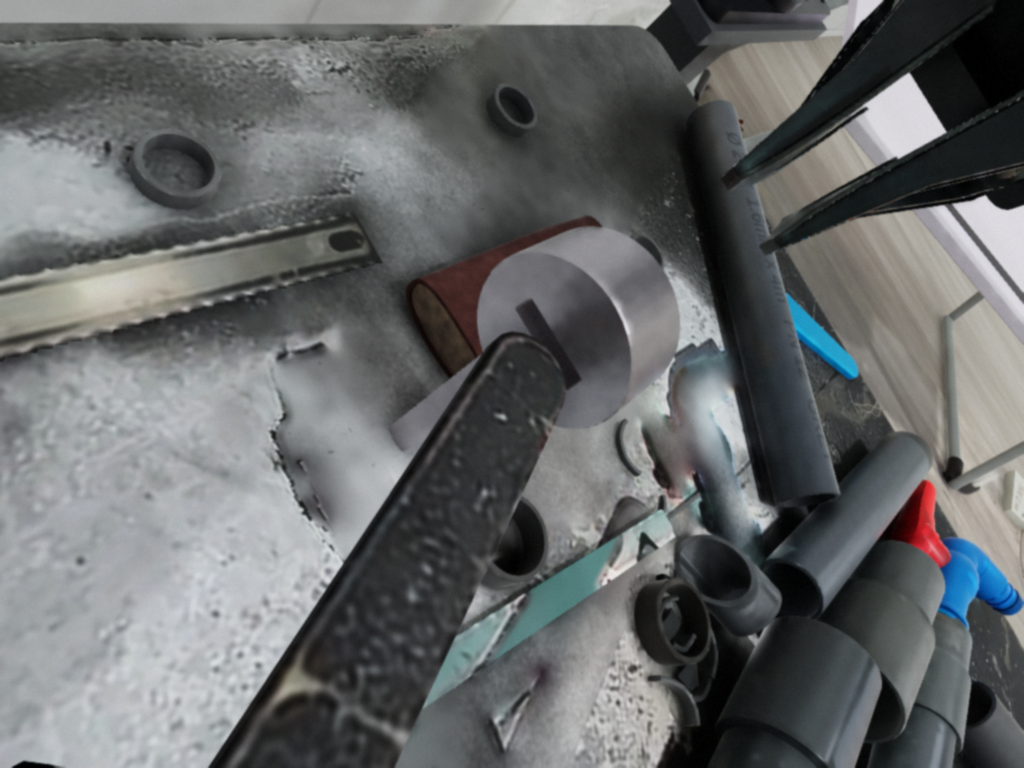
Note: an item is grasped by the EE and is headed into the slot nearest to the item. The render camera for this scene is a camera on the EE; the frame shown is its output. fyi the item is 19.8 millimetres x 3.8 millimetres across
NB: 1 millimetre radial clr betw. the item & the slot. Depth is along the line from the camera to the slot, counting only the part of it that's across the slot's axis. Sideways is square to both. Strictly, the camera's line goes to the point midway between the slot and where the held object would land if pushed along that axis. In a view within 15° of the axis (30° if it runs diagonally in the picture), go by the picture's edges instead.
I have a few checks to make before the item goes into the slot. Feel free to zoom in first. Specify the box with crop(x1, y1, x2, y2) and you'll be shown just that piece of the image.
crop(290, 210, 670, 590)
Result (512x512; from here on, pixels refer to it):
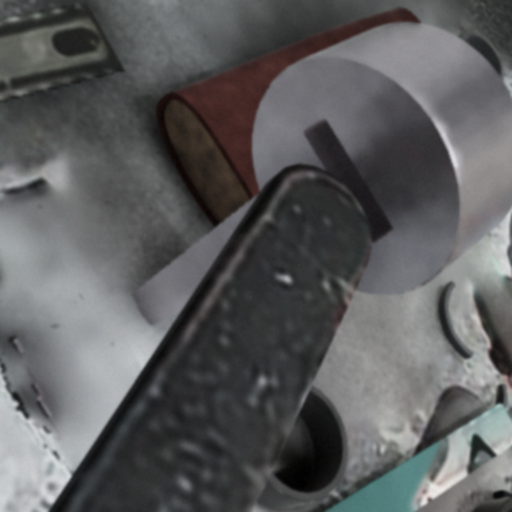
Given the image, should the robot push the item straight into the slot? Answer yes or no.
No. Swing the item's tail end 18° toward the top of the picture and 7° away from the viewer, pivoting on its leading end. Roll it 3° clockwise, as seen from its tail end. Then slide it straight in.
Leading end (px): (337,188)
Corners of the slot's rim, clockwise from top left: (302,131), (323,115), (395,232), (372,244)
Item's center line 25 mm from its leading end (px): (281,287)
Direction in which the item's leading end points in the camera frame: [0.34, -0.59, 0.73]
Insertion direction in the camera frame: [0.61, -0.39, 0.69]
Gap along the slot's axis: 3.1 mm
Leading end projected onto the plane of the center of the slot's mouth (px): (348,181)
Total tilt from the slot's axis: 19°
